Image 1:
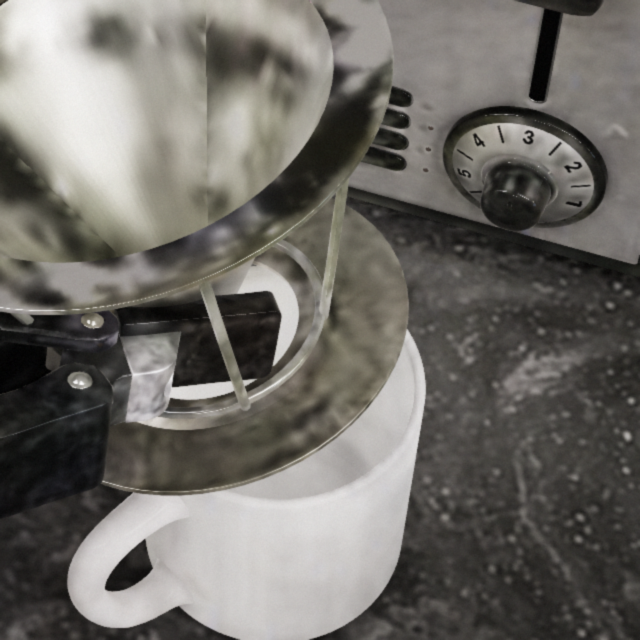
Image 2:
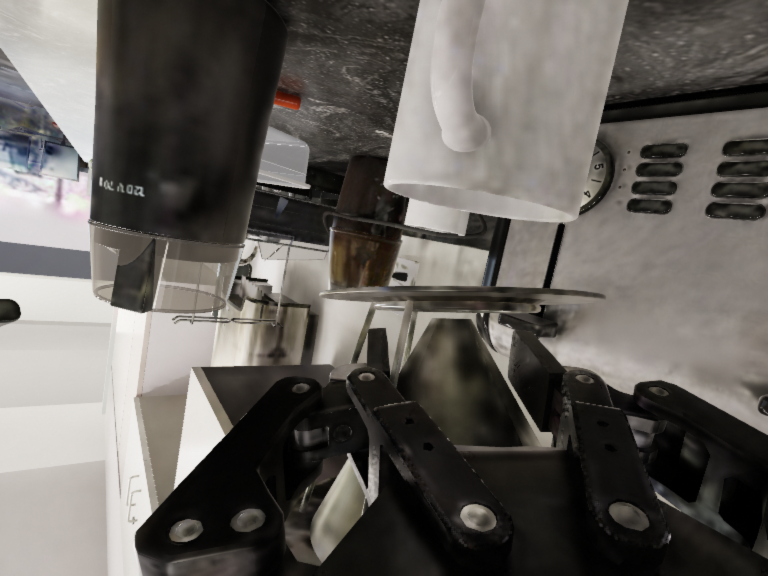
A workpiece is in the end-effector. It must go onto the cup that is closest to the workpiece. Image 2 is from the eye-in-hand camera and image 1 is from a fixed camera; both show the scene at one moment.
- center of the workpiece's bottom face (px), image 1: [209, 331]
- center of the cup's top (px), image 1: [279, 379]
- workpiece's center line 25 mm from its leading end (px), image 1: [184, 264]
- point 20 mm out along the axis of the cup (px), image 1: [280, 336]
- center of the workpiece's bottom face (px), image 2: [454, 296]
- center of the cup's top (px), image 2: [476, 204]
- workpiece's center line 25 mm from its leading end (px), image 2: [454, 363]
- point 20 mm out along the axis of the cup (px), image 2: [465, 252]
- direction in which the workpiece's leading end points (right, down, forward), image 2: [0.02, -1.00, 0.07]
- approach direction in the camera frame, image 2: [0.19, -0.97, -0.12]
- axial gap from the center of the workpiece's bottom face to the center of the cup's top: 37 mm
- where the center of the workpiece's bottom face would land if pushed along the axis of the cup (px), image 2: [476, 197]
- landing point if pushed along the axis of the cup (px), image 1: [210, 412]

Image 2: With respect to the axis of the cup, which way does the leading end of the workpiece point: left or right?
left

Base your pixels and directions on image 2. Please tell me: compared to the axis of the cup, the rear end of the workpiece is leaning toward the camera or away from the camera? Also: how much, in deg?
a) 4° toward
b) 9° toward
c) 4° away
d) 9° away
b

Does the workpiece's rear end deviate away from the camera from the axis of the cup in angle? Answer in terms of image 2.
no

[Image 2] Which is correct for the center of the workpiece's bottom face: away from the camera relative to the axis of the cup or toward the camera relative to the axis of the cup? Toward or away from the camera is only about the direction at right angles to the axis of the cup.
toward

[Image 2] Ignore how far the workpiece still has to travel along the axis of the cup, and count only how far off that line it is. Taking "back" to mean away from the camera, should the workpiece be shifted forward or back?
back

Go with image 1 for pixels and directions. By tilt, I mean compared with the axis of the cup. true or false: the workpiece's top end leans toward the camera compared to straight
false
